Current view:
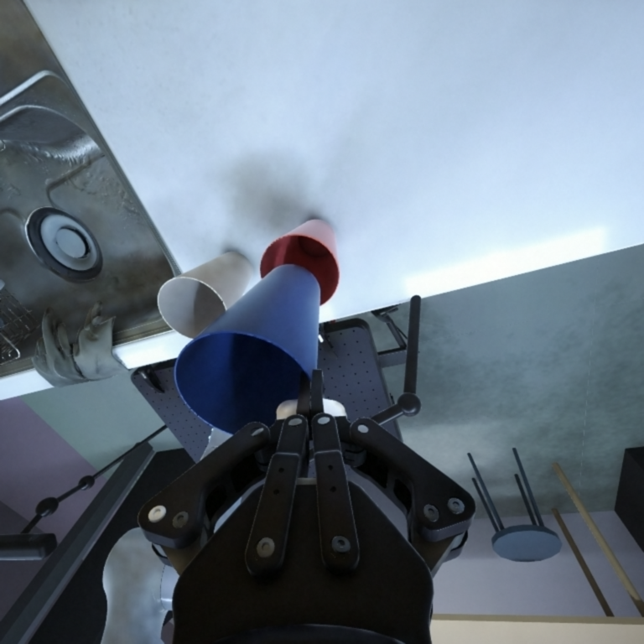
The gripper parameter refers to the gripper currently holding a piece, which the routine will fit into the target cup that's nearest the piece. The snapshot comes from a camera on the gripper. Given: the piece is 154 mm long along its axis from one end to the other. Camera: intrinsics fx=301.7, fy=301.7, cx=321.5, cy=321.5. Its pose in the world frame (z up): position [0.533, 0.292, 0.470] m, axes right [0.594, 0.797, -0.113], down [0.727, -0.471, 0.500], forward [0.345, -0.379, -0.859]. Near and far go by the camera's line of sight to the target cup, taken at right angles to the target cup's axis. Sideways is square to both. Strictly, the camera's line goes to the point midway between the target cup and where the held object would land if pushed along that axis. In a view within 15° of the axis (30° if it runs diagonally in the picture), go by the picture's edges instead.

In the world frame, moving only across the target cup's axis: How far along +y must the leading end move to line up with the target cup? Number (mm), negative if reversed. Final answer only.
6.9
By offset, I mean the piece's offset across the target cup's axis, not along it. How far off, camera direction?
8.2 mm too far from the camera.
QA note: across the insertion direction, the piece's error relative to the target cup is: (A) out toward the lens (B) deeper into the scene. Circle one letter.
B
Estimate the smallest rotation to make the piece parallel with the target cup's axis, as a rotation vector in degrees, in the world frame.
[0, 0, 0]
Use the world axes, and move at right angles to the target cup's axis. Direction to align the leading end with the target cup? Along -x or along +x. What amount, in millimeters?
-x, 4.5 mm
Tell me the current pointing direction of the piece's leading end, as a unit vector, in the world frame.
[-0.01, 0.01, -1.00]
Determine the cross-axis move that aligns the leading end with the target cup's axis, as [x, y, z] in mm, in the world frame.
[-4.5, 6.9, 0.0]
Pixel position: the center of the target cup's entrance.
[299, 274]
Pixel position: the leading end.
[292, 290]
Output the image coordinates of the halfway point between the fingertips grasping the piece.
[313, 384]
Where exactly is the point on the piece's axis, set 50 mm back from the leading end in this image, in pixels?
[281, 312]
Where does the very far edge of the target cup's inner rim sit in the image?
[284, 305]
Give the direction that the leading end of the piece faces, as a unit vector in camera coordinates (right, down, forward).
[0.12, -0.51, 0.85]
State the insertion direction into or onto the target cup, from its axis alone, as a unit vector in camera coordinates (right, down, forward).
[0.11, -0.50, 0.86]
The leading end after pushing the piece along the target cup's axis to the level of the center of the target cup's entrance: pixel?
[297, 280]
